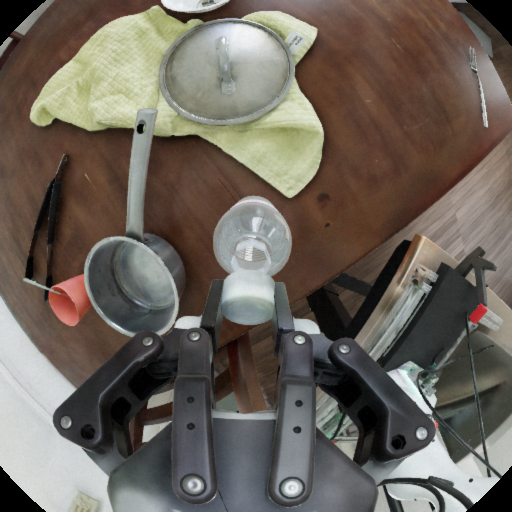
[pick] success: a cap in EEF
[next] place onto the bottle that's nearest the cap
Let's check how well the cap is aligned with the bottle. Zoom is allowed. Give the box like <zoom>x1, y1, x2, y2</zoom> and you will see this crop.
<zoom>180, 230, 300, 350</zoom>
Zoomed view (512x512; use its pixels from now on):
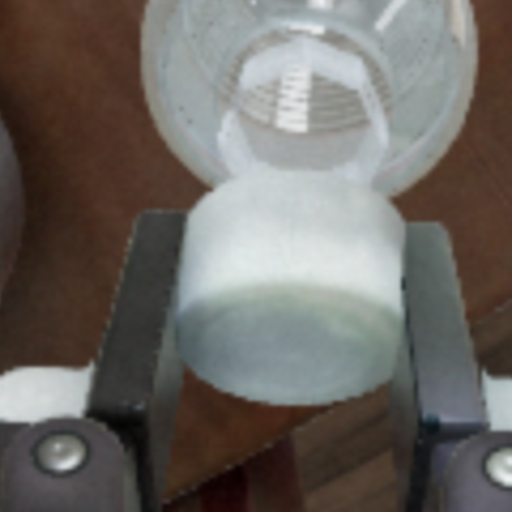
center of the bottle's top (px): [301, 141]
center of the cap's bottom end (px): [296, 245]
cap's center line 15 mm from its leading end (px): [292, 339]
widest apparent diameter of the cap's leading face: 225 px
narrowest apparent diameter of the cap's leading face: 141 px
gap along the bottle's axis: 14 mm
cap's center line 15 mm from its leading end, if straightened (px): [292, 299]
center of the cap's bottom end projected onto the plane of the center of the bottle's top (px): [299, 202]
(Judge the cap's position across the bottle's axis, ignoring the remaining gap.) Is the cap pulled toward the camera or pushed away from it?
pushed
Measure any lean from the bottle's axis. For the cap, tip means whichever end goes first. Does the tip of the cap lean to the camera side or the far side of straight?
It leans to the camera side, by 25°.
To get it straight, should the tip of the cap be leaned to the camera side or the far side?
Lean it 25° to the far side.
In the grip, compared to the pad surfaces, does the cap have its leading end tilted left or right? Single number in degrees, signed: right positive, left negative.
0
